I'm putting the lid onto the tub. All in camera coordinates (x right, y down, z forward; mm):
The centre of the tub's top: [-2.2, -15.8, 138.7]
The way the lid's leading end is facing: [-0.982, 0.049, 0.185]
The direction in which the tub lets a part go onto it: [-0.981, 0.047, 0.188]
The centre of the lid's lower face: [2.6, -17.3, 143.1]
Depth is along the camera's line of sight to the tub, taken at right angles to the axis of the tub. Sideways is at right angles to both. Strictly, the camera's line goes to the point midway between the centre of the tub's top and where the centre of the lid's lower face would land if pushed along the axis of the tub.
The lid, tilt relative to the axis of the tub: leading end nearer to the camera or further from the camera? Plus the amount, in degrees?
0 deg
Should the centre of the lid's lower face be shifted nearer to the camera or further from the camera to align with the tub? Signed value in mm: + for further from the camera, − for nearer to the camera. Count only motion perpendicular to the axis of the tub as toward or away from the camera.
-5.3
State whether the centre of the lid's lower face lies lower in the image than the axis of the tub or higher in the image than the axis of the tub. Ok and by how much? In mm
higher, 0.7 mm
